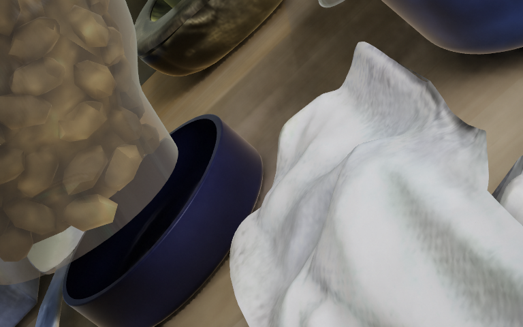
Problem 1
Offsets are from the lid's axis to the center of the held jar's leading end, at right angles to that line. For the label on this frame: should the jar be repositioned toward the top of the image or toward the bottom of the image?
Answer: Top

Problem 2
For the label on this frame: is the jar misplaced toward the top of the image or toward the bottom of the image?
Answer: Bottom

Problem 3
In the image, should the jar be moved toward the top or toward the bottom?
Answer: Top

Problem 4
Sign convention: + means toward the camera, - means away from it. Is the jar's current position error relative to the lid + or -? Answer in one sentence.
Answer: The error is +.

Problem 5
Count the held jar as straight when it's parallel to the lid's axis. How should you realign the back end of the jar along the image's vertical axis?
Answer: Tilt it down

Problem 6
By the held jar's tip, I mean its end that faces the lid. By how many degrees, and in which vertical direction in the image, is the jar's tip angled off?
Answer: 15° down

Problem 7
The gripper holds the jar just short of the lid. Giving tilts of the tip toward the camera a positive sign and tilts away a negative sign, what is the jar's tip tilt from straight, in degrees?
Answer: -5°
